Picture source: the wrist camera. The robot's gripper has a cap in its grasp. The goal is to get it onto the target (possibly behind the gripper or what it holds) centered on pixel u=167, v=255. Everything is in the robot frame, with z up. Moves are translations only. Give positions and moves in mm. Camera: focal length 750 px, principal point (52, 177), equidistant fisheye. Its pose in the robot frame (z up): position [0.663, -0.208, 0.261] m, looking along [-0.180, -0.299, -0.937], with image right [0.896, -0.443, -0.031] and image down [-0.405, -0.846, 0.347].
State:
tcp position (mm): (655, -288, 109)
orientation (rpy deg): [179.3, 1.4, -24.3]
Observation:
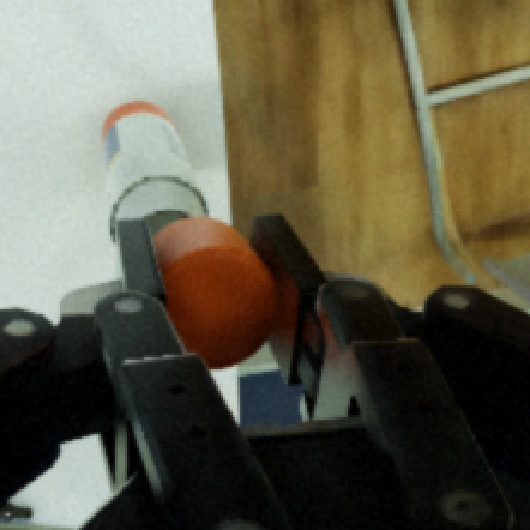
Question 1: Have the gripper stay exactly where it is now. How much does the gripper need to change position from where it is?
(0, 0, 0)
